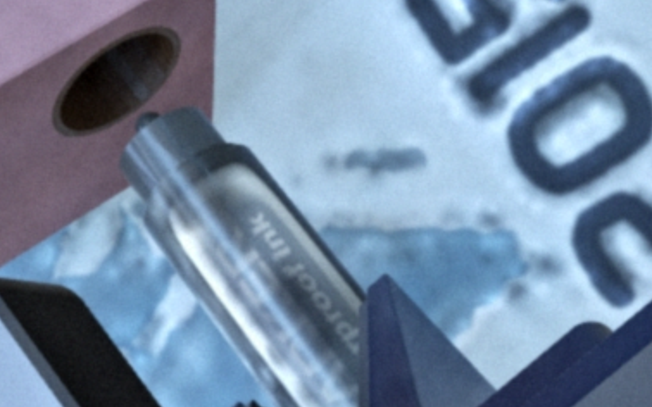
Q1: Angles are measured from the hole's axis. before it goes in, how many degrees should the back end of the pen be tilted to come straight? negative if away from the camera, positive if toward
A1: -3°
